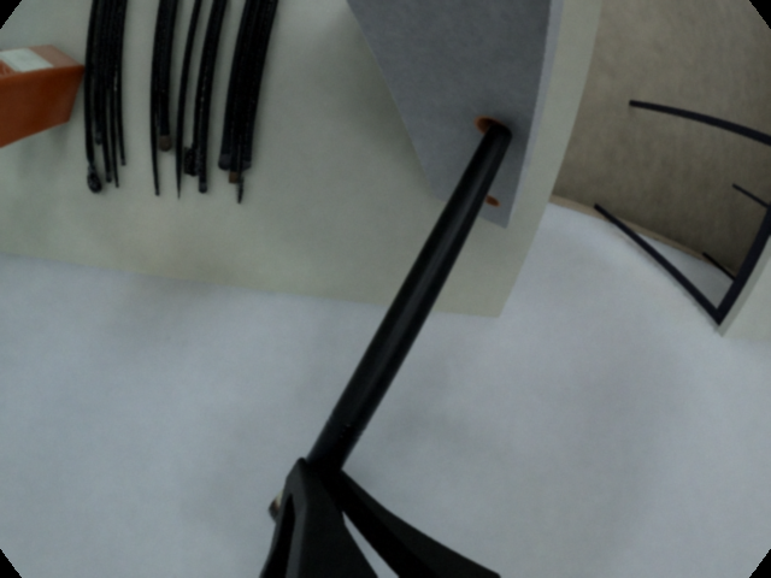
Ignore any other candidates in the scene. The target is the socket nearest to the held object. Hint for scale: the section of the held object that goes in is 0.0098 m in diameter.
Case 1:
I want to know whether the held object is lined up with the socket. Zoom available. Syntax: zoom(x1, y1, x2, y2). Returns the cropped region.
zoom(440, 90, 570, 220)
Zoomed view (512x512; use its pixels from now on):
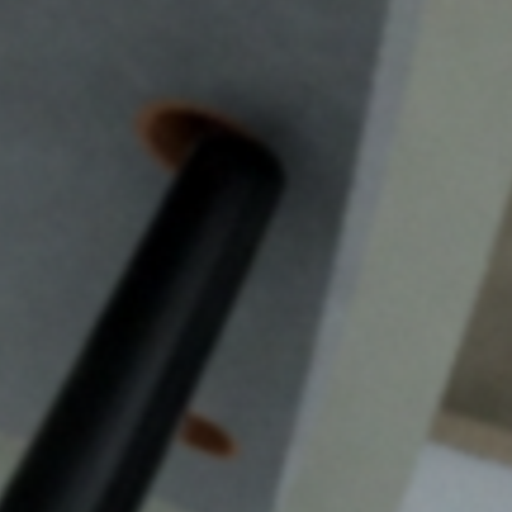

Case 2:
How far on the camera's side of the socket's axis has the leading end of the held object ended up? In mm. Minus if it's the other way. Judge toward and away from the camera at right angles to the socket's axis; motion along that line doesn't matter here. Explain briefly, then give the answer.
Leading end at (243, 157), socket at (206, 151)
Gap along the axis ≈ 1.0 mm
Pushed straight in, it lands at (247, 149)
Its miss has a component of 19.6 px toward the camera
Scale that way ≈ 5.57 px/mm
Offset = 19.6 / 5.57 = 3.5 mm
So: 3.5

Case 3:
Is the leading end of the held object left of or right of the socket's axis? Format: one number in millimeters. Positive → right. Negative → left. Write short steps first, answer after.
Leading end at (243, 157), socket at (206, 151)
Gap along the axis ≈ 1.0 mm
Pushed straight in, it lands at (247, 149)
Its miss has a component of 36.3 px right
Scale that way ≈ 11.09 px/mm
Offset = 36.3 / 11.09 = 3.3 mm
So: 3.3
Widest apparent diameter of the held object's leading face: 104 px
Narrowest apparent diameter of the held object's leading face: 52 px
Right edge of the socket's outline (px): (263, 180)
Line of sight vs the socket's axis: 58 deg
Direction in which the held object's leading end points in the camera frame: [0.47, -0.88, -0.05]
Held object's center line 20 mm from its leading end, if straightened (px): (159, 334)
